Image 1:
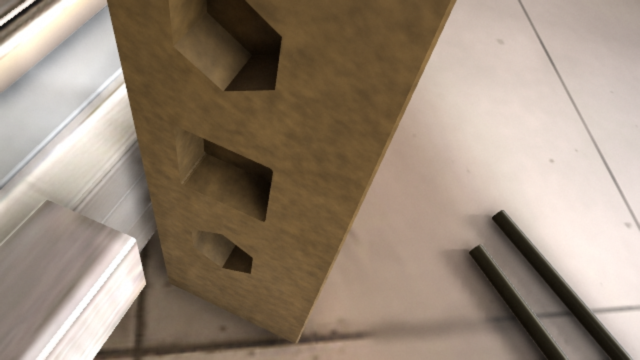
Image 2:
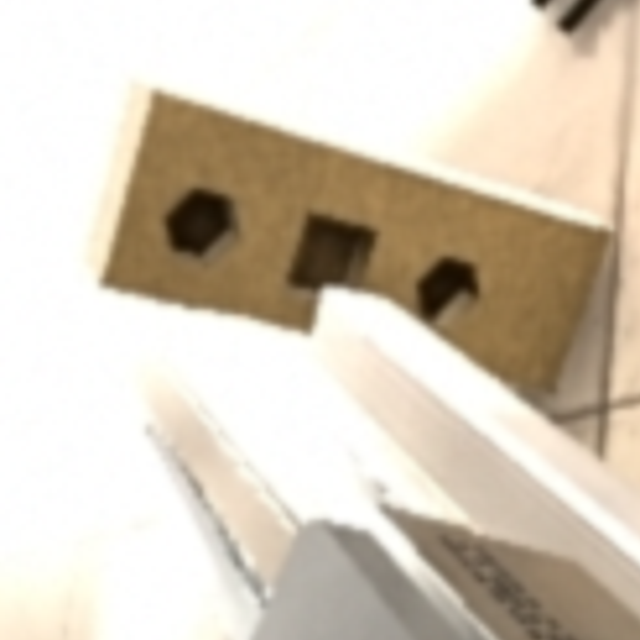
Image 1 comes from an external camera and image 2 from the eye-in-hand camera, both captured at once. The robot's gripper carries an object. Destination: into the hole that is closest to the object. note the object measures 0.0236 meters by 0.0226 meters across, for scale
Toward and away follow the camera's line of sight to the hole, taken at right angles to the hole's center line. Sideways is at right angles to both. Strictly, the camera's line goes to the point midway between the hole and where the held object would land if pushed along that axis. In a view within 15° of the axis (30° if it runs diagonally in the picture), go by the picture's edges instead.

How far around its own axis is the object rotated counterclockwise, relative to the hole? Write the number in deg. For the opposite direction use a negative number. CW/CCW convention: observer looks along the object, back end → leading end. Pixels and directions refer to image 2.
1.6
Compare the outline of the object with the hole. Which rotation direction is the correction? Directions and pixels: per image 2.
Clockwise
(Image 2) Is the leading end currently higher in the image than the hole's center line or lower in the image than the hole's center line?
lower
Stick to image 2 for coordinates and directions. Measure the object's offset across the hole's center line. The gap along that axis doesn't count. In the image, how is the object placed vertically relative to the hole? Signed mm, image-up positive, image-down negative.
-14 mm
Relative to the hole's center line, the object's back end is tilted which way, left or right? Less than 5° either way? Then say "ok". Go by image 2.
ok
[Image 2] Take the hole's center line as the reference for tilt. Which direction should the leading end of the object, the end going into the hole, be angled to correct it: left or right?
left
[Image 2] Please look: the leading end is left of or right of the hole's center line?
left
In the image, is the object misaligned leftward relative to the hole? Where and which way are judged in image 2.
Yes
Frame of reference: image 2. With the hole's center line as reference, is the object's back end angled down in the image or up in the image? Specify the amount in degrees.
2.4° up
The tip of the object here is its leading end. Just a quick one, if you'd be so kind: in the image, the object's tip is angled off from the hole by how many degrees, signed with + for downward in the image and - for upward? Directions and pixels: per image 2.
+2.4°
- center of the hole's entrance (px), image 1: (222, 177)
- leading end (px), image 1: (98, 244)
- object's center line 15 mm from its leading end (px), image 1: (54, 296)
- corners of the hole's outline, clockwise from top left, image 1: (173, 124), (273, 169), (265, 222), (180, 183)
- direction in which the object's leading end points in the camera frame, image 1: [0.35, -0.69, 0.64]
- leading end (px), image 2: (346, 329)
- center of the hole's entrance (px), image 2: (331, 261)
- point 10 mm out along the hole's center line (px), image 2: (342, 268)
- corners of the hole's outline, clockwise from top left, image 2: (308, 211), (379, 230), (354, 309), (283, 291)
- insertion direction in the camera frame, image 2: [-0.36, -0.35, 0.86]
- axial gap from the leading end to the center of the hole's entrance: 0.033 m
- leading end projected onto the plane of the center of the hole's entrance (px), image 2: (313, 302)
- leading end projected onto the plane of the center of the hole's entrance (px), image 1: (173, 150)
